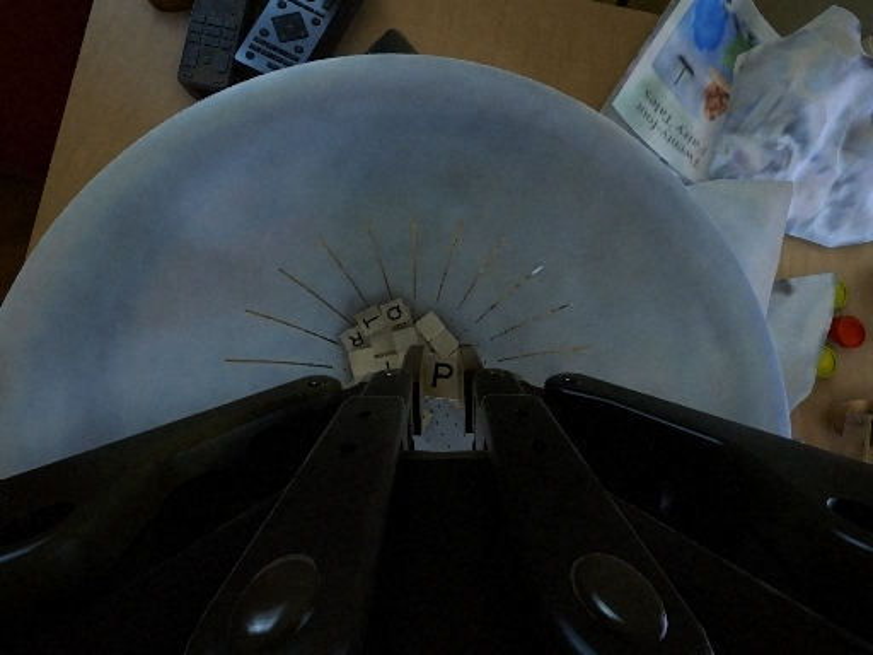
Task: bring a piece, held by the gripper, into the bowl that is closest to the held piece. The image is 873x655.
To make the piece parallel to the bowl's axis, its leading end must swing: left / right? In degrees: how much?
Can't tell exactly from this view: probably between 20° left and 27° right. I'd look again from closer, or from another side.
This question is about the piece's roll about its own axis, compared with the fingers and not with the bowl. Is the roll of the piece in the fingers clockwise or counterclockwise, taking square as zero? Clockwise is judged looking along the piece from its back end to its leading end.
clockwise
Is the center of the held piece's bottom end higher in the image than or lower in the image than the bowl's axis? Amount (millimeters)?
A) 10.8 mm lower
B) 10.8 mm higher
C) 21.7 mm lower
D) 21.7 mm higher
B
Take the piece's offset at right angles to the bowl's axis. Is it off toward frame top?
Yes
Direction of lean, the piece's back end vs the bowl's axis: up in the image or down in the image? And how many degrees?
Can't tell exactly from this view: somewhere between 24° up and 22° down. I'd look again from closer, or from another side.
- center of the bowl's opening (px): [419, 392]
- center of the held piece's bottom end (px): [443, 377]
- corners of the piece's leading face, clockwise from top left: [426, 354], [466, 359], [462, 401], [419, 396]
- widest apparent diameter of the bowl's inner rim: 388 px
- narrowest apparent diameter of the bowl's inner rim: 375 px
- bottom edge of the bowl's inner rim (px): [418, 601]
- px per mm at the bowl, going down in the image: 1.8
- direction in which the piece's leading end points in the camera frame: [0.02, 0.34, 0.94]
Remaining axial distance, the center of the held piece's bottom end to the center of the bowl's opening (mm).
Can't tell exactly when looking along the axis: about 19 to 36 mm. A side view would settle it.
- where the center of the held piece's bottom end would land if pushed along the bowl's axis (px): [437, 373]
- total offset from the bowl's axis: 14.9 mm
